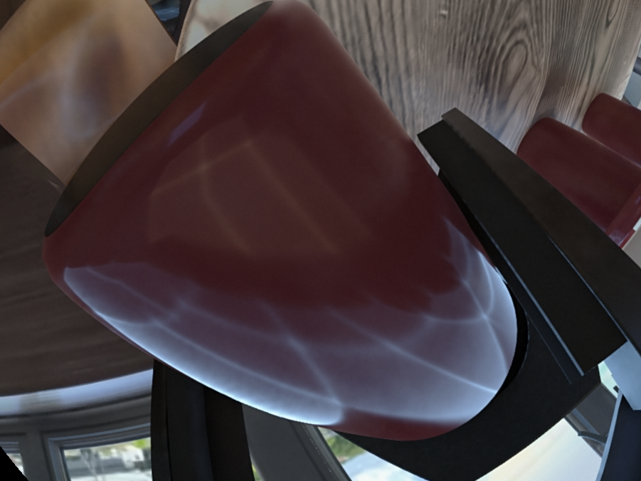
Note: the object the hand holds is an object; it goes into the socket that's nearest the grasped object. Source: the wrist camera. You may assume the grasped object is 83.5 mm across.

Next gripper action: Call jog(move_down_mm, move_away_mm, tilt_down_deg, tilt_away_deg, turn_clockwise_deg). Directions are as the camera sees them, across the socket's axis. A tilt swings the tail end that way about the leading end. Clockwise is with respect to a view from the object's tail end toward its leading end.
jog(0.5, -3.7, 12, -3, 0)
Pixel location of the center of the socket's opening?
(434, 336)
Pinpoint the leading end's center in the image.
(405, 333)
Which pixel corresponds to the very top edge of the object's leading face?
(421, 240)
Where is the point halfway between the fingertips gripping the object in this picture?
(302, 200)
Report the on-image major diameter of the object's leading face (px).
211 px
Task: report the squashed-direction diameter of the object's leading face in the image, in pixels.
189 px
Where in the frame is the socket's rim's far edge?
(353, 329)
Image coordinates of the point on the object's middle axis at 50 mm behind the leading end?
(336, 285)
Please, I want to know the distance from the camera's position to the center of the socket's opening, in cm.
15.8 cm
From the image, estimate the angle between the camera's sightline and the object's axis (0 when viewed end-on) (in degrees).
26.1 degrees
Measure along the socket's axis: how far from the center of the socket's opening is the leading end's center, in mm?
Can't tell exactly when looking along the axis: probably 27 to 43 mm. A side view would settle it.
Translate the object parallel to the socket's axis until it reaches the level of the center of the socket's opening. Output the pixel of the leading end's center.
(427, 335)
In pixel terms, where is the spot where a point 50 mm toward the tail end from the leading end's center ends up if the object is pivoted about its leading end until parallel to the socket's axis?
(337, 325)
